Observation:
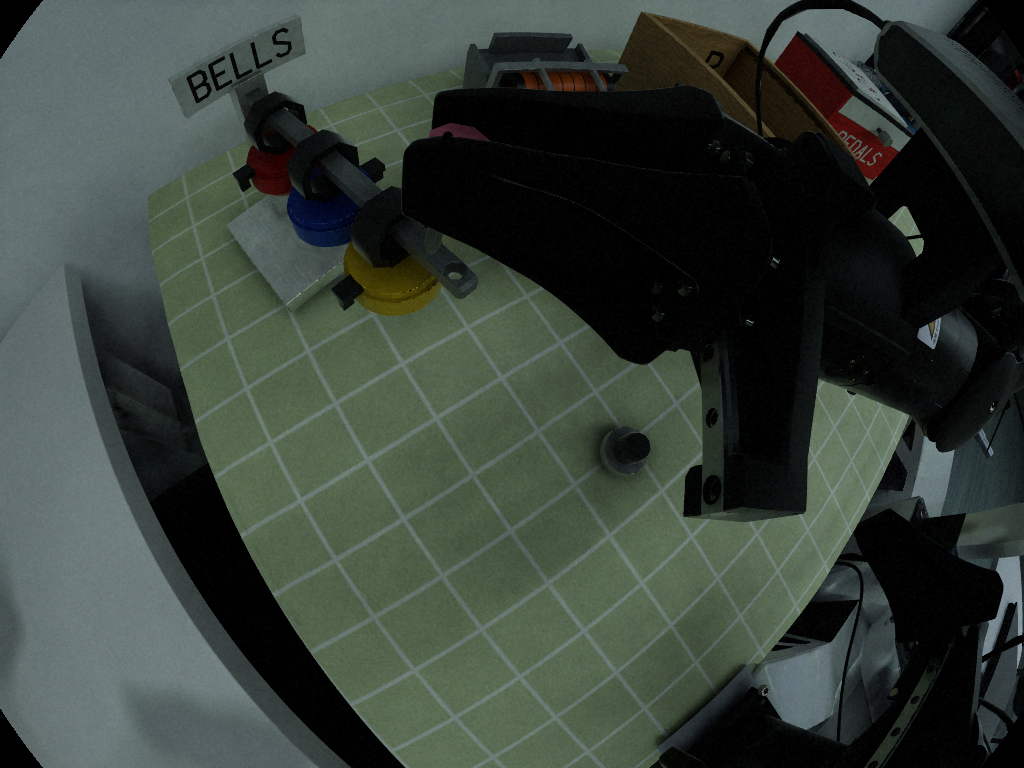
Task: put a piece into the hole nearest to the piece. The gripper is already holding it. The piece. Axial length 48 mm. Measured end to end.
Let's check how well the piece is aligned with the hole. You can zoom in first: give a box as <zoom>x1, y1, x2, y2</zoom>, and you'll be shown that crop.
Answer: <zoom>360, 210, 480, 330</zoom>
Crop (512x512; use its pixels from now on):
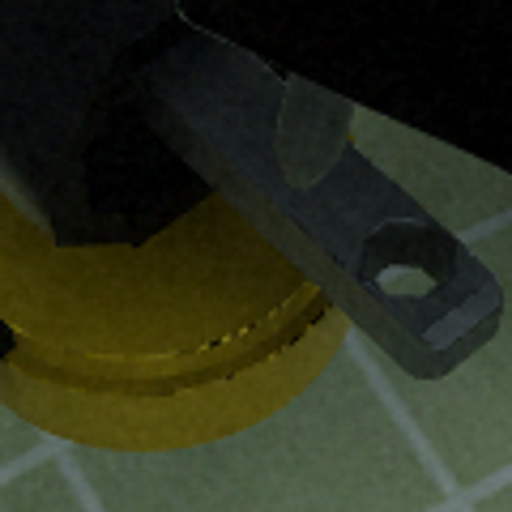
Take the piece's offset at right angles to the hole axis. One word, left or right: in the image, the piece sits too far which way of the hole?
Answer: left
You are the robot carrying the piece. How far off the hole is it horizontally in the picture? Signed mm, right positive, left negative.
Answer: -9 mm
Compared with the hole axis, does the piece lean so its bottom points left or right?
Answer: left
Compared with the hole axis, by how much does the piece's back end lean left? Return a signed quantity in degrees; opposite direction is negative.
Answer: -7
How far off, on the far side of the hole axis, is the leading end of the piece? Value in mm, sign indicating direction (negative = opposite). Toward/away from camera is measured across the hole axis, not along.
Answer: 1
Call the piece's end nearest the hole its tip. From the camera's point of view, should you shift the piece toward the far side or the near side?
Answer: The near side
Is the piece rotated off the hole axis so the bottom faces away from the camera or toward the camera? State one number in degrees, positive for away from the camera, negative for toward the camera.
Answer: 1
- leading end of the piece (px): x=299, y=179
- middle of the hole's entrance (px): x=407, y=258
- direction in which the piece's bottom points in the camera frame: [-0.30, 0.28, 0.91]
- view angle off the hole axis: 33 degrees
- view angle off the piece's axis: 35 degrees
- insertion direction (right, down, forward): [-0.18, 0.30, 0.94]
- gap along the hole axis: 9 mm
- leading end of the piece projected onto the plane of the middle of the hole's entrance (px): x=298, y=243
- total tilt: 7 degrees
